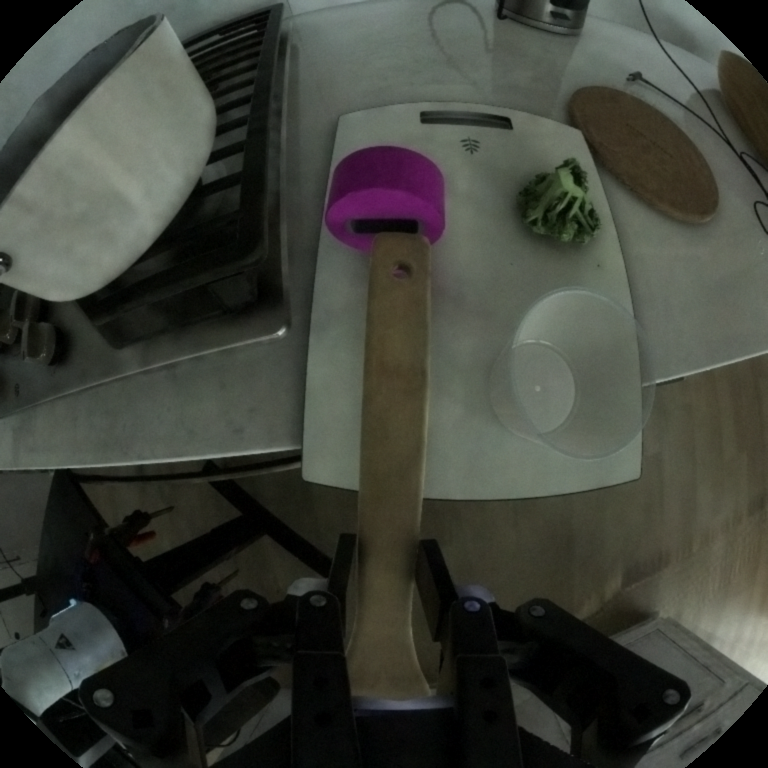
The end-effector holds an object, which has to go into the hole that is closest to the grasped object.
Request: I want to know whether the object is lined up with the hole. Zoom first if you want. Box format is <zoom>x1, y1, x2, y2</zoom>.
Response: <zoom>230, 180, 520, 470</zoom>
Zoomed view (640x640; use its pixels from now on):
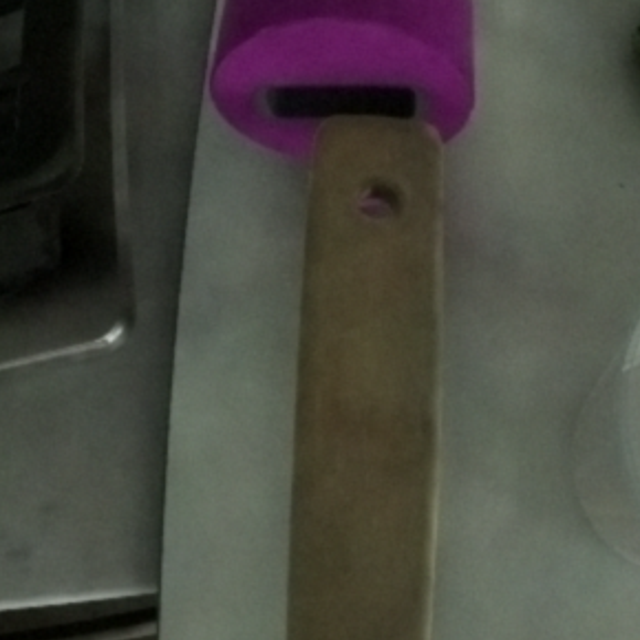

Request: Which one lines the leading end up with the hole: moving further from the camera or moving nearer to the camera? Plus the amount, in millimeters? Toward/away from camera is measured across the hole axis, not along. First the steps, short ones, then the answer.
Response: Leading end at (379, 120), hole at (341, 102)
Gap along the axis ≈ 6.5 mm
Pushed straight in, it lands at (380, 95)
Its miss has a component of 10.5 px nearer to the camera
Scale that way ≈ 2.6 px/mm
Offset = 10.5 / 2.6 = 4.0 mm
Final answer: 4.0 mm further

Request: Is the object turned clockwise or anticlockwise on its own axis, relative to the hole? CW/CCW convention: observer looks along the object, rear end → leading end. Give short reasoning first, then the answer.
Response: Across its leading end, its midline runs from (325, 117) to (432, 125)
Matched to the hole, that would run from (325, 121) to (433, 121)
So it's rolled about 7° clockwise
Final answer: Clockwise

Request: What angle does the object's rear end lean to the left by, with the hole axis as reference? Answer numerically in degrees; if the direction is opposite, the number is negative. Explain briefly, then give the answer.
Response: Leading end at (379, 120)
50 mm back along its center line: (369, 356)
If it were straight, that would be at (364, 356)
The difference has a component of 5.1 px to the right
At about 5.53 px/mm, that's 5.1 / 5.53 = 0.9 mm
Its rear end leans asin(0.9 / 50) = 1° that way, so its leading end points to the left
Final answer: -1
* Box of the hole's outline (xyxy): [262, 87, 416, 119]
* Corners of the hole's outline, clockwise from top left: (262, 87), (416, 87), (416, 119), (272, 118)
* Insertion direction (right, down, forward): [0.07, -0.99, 0.12]
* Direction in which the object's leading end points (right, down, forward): [0.05, -0.99, 0.13]
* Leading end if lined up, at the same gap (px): (339, 128)
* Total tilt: 1°
